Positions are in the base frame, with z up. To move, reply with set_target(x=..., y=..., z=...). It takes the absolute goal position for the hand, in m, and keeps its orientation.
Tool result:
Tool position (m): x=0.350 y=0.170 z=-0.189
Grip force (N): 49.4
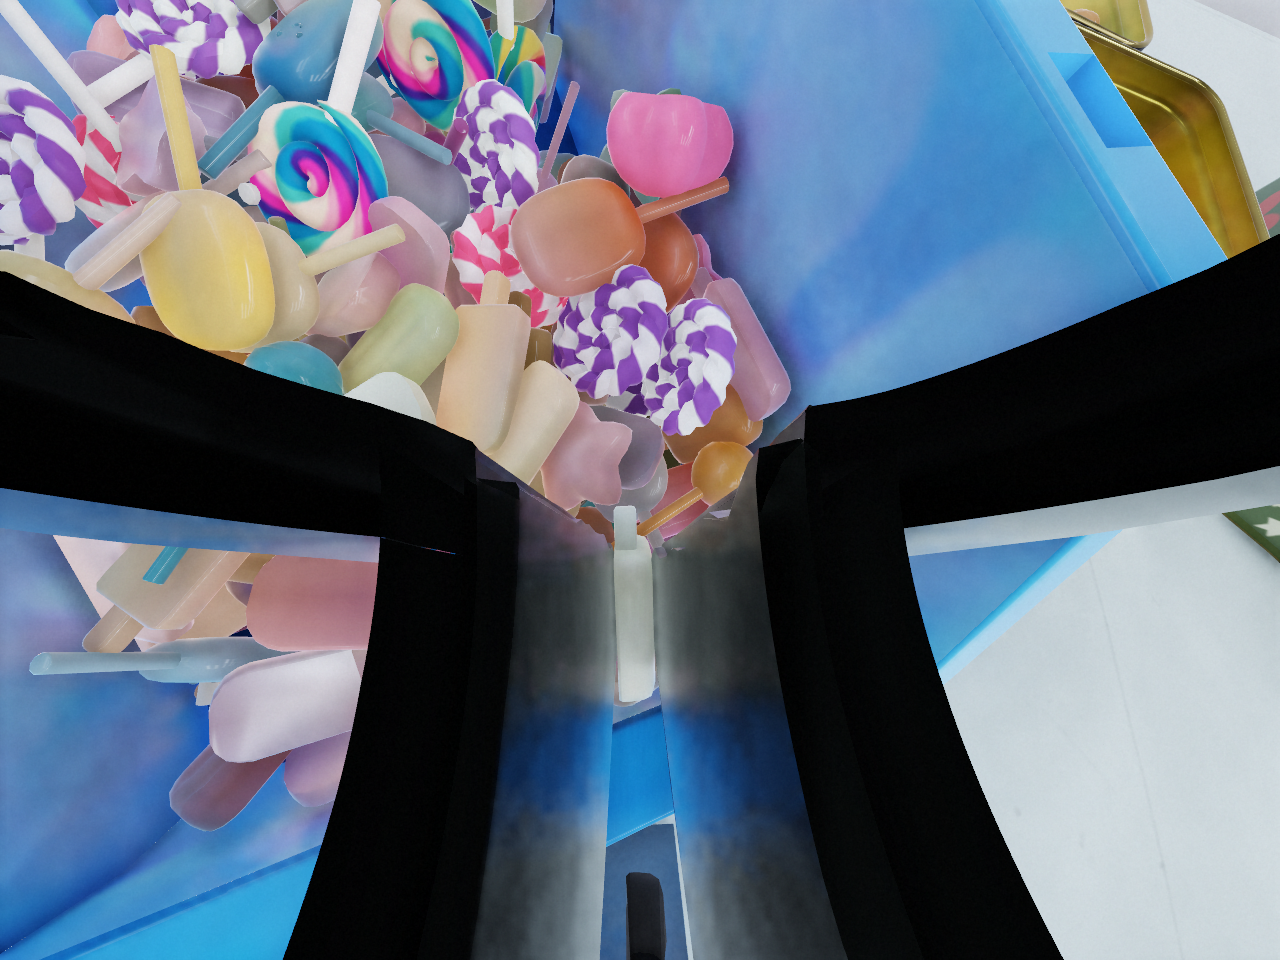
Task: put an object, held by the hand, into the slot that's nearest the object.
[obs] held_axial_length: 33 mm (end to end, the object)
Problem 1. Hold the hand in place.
set_target(x=0.350, y=0.170, z=-0.189)

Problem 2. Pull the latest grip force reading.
49.4 N
